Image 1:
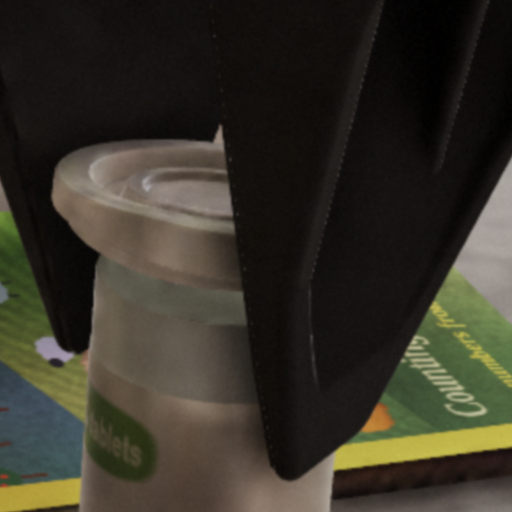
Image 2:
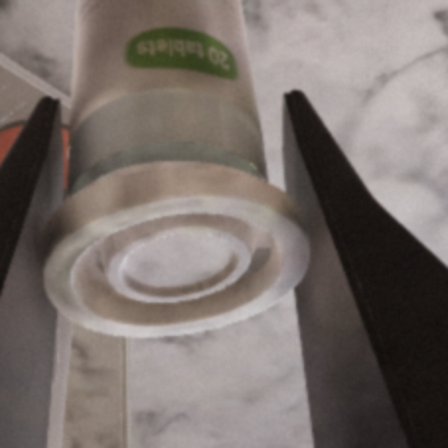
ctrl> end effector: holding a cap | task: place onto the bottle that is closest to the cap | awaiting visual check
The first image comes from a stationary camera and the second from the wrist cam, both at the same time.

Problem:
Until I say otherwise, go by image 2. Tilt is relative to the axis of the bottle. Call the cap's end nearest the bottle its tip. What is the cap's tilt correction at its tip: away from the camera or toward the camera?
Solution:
The tip needs 3° away from the camera.
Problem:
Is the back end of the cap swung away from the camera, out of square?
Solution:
Yes
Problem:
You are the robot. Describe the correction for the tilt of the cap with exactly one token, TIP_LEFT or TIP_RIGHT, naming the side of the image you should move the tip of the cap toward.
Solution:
TIP_LEFT
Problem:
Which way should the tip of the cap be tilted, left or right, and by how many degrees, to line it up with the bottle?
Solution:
Left, 2 degrees
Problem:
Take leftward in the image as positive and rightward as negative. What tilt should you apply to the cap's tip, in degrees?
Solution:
2°
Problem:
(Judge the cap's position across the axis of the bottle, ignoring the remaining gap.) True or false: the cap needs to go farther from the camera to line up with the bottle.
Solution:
True
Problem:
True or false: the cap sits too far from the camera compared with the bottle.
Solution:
False
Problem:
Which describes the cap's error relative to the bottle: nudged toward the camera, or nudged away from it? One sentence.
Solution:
It's nudged toward the camera.
